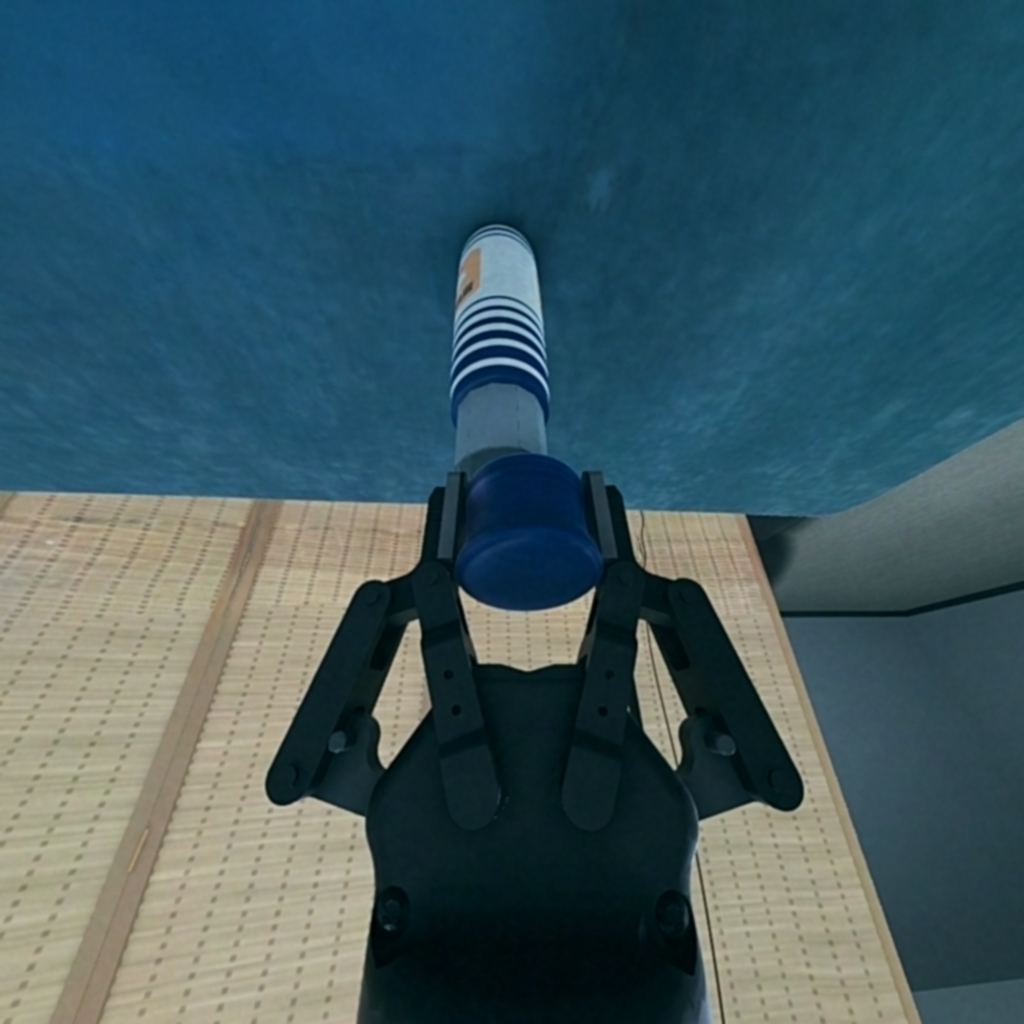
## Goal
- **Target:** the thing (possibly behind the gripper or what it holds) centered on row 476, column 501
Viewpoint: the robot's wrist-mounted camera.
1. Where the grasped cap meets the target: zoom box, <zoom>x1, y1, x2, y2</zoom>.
<zoom>320, 400, 620, 700</zoom>
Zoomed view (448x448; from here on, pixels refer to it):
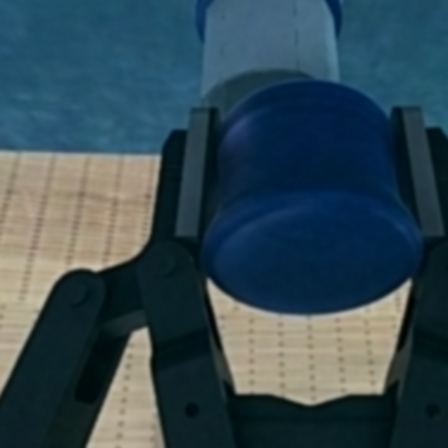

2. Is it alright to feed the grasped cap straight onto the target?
No. Tilt the grasped cap's tail end 11° away from the camera, pivoting on its leading end. Shift the grasped cap 9.2 mm left and 3.0 mm away from the camera. Then push it straight on.

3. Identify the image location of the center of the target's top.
(270, 114)

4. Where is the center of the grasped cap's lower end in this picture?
(304, 146)

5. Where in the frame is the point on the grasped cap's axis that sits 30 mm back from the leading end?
(310, 240)

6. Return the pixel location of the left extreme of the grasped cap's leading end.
(218, 149)

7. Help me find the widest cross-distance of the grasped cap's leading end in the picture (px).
175 px

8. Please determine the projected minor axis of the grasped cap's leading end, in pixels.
121 px

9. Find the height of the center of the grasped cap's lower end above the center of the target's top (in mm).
13.3 mm

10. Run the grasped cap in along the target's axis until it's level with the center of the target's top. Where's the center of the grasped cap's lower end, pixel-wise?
(302, 107)

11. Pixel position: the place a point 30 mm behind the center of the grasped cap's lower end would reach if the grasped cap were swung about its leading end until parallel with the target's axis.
(310, 252)

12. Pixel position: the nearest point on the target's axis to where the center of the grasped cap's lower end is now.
(271, 153)
